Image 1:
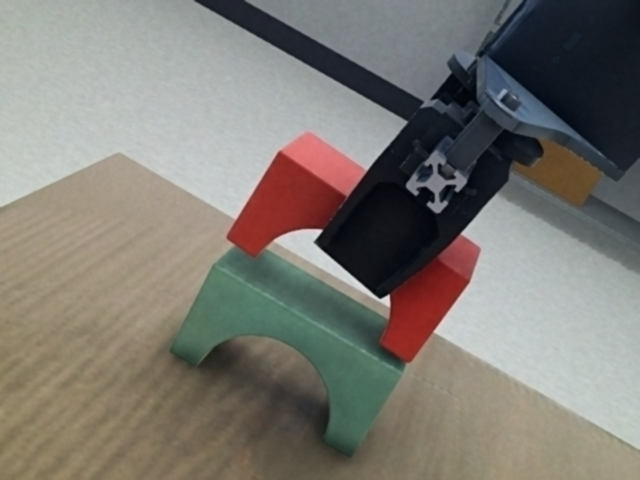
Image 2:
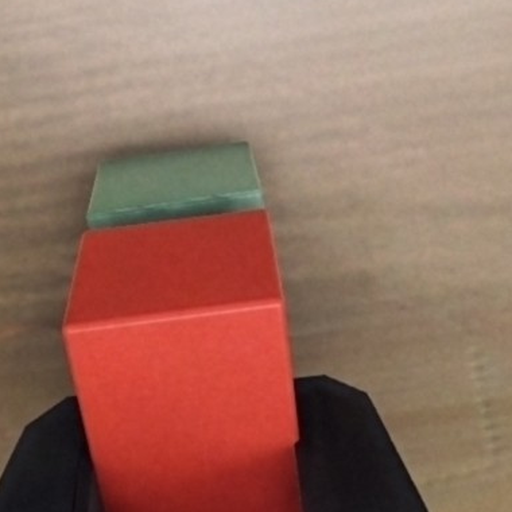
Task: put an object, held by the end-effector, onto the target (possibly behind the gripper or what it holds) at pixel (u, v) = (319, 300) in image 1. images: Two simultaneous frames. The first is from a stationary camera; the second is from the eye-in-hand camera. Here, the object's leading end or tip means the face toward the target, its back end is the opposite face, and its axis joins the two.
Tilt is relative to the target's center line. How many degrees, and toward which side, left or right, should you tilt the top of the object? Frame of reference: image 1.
5 degrees, left

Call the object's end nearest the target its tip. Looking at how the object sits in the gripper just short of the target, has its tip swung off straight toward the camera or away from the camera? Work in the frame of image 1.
Its tip has swung 2° away from the camera.

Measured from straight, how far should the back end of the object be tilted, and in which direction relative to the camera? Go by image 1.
2°, away from the camera

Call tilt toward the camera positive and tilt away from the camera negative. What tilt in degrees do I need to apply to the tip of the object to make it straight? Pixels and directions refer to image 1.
+2°
